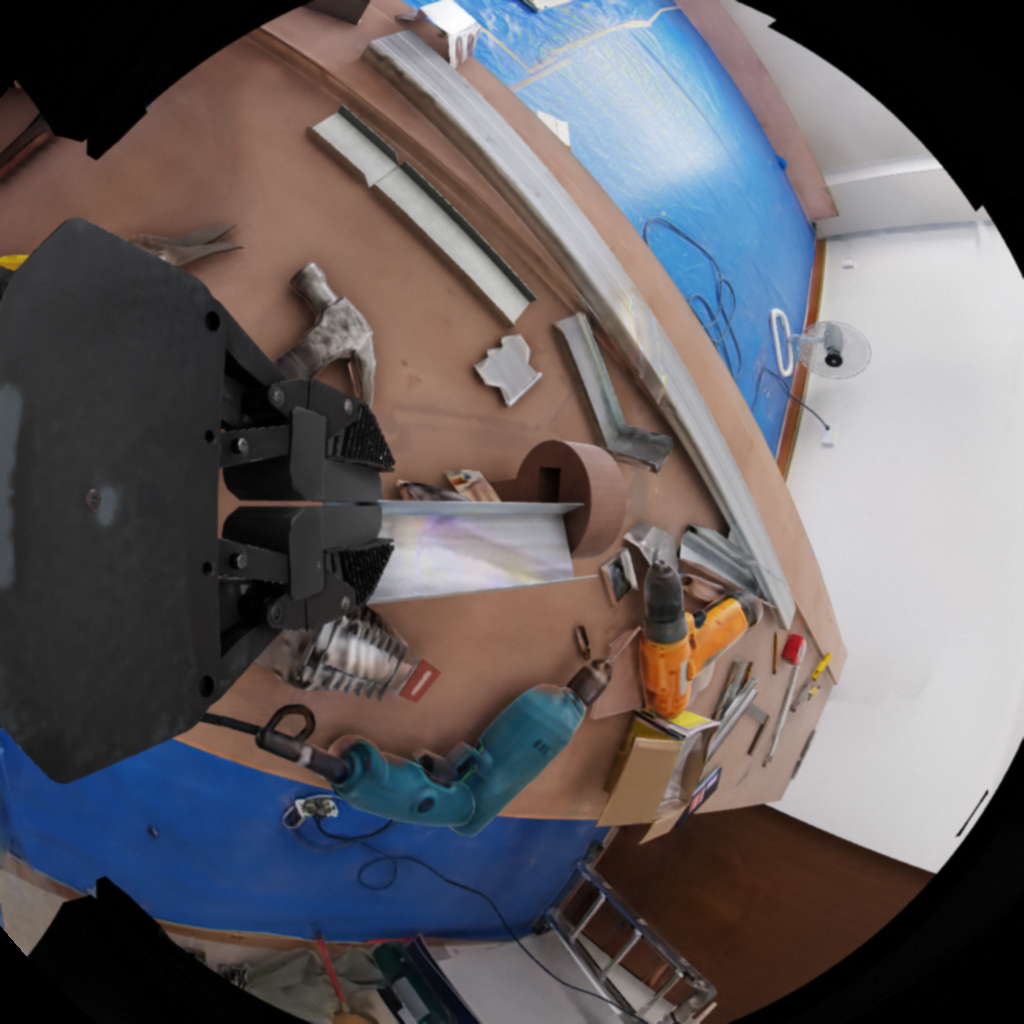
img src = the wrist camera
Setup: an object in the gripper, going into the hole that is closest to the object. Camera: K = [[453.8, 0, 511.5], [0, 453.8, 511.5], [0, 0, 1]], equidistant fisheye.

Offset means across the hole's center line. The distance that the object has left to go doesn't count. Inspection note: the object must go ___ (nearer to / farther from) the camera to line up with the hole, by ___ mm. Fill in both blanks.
Farther from, 31 mm
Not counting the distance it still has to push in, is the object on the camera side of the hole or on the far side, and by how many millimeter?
On the camera side, 31 mm.
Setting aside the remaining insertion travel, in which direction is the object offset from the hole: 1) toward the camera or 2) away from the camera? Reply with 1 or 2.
1
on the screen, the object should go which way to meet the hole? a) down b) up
b
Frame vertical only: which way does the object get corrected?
Toward the top
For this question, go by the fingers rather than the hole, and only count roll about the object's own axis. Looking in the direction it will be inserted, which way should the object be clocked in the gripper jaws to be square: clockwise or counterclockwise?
Clockwise
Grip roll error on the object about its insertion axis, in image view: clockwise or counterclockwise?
counterclockwise
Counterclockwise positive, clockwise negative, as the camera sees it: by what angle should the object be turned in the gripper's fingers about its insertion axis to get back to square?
-17°
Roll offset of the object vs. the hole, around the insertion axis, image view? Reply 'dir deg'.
ccw 23
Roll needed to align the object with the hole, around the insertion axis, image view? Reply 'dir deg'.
cw 23
